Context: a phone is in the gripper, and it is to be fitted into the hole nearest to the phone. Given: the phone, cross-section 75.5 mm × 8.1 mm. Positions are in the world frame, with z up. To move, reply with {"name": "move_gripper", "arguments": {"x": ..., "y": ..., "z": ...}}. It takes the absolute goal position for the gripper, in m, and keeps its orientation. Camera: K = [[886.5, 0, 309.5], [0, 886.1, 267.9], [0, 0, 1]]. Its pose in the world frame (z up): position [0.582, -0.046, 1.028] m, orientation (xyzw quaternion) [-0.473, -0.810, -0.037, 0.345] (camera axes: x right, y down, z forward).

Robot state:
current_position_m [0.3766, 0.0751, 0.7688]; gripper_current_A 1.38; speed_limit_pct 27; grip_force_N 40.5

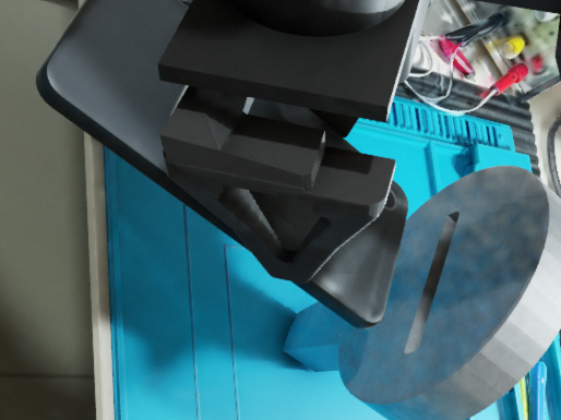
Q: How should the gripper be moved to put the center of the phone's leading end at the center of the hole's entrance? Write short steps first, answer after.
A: Now at [0.3766, 0.0751, 0.7688]
Move by [-0.0098, 0.0247, -0.0034]
x: 0.3766 - 0.0098 = 0.3668
y: 0.0751 + 0.0247 = 0.0998
z: 0.7688 - 0.0034 = 0.7654
Answer: {"name": "move_gripper", "arguments": {"x": 0.3668, "y": 0.0998, "z": 0.7654}}
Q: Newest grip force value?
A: 40.5 N
